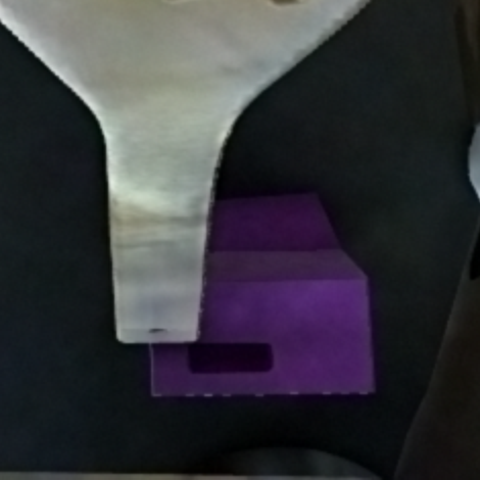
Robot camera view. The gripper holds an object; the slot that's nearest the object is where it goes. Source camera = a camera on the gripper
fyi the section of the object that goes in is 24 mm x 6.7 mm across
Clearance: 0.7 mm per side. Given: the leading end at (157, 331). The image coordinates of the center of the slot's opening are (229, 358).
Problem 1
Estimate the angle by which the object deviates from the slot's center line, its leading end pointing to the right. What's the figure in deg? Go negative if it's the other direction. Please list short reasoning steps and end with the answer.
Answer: Leading end at (157, 331)
50 mm back along its center line: (160, 293)
If it were straight, that would be at (159, 381)
The difference has a component of 2.1 px to the right
At about 3.98 px/mm, that's 2.1 / 3.98 = 0.5 mm
Its back end leans asin(0.5 / 50) = 1° that way, so its leading end points to the left
Answer: -1
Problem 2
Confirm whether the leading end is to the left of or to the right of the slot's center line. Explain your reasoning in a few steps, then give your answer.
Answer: Leading end at (157, 331), slot at (229, 358)
Gap along the axis ≈ 3.3 mm
Pushed straight in, it lands at (157, 328)
Its miss has a component of 72.3 px to the left
Scale that way ≈ 3.43 px/mm
Offset = 72.3 / 3.43 = 21.1 mm
Answer: left
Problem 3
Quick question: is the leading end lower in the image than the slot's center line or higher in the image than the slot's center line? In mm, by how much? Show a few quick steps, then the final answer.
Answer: Leading end at (157, 331), slot at (229, 358)
Gap along the axis ≈ 3.3 mm
Pushed straight in, it lands at (157, 328)
Its miss has a component of 28.6 px toward the top of the picture
Scale that way ≈ 3.63 px/mm
Offset = 28.6 / 3.63 = 7.9 mm
Answer: 7.9 mm higher
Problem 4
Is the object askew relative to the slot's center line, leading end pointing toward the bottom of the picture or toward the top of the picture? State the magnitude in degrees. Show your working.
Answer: Leading end at (157, 331)
50 mm back along its center line: (160, 293)
If it were straight, that would be at (159, 381)
The difference has a component of 84.2 px toward the top of the picture
At about 4.22 px/mm, that's 84.2 / 4.22 = 20.0 mm
Its back end leans asin(20.0 / 50) = 24° that way, so its leading end points toward the bottom of the picture
Answer: 24° down
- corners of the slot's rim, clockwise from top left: (185, 344), (272, 342), (274, 372), (186, 373)
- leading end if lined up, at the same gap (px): (230, 361)
